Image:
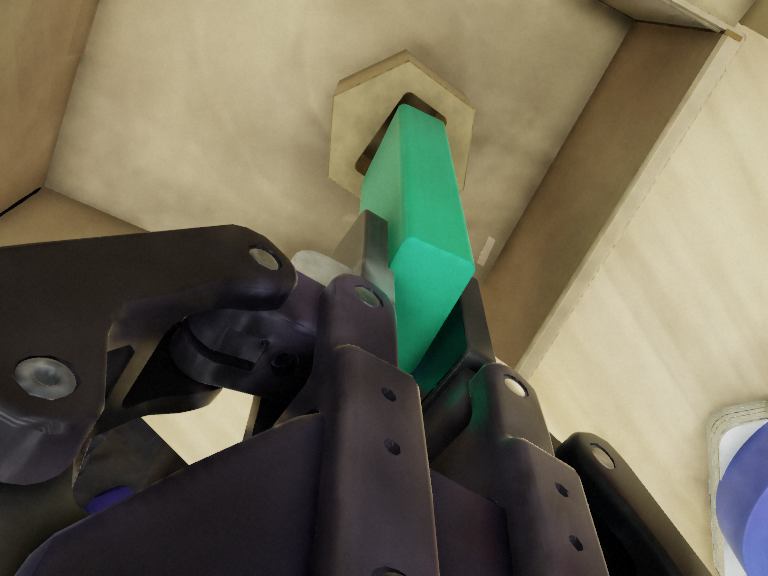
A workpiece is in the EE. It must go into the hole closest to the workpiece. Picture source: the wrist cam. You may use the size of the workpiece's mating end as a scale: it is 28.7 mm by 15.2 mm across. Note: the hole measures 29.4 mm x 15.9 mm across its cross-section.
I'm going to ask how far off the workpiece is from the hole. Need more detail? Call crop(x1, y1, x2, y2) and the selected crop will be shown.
crop(230, 40, 580, 390)
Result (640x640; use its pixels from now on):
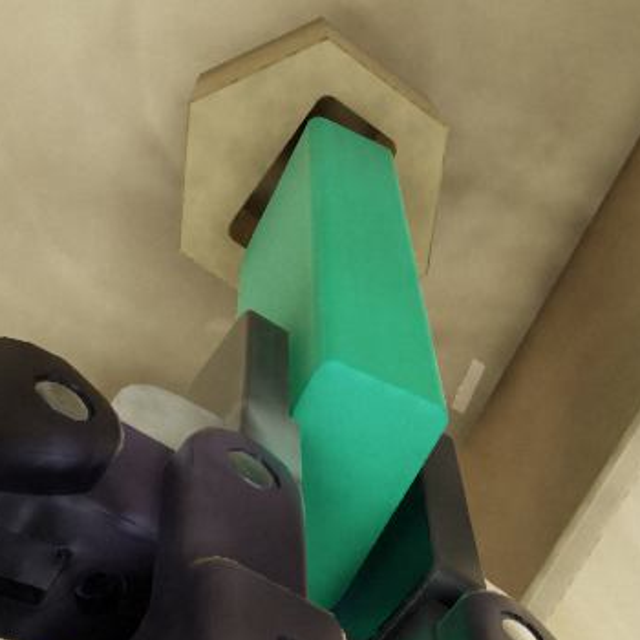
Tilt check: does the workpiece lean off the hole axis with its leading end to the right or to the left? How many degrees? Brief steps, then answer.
Leading end at (315,209)
50 mm back along its center line: (321,336)
If it were straight, that would be at (325,298)
The difference has a component of 3.1 px to the left
At about 7.62 px/mm, that's 3.1 / 7.62 = 0.4 mm
Its back end leans asin(0.4 / 50) = 0° that way
=> 0 deg
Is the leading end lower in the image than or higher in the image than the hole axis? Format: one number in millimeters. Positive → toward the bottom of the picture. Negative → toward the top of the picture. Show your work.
Leading end at (315,209), hole at (311,190)
Gap along the axis ≈ 5.8 mm
Pushed straight in, it lands at (315,201)
Its miss has a component of 10.7 px toward the bottom of the picture
Scale that way ≈ 5.88 px/mm
Offset = 10.7 / 5.88 = 1.8 mm
=> 1.8
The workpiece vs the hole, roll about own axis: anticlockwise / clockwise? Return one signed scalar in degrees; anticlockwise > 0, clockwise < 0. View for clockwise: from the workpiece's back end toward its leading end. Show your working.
Across its leading end, its midline runs from (274,190) to (356,228)
Matched to the hole, that would run from (278,183) to (352,235)
So it's rolled about 10° anticlockwise
=> 10
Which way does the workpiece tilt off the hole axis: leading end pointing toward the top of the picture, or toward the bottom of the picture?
up
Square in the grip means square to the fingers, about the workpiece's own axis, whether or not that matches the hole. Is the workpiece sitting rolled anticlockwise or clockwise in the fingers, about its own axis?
anticlockwise
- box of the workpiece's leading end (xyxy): [238, 111, 397, 300]
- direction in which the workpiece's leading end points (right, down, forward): [0.01, -0.50, 0.87]
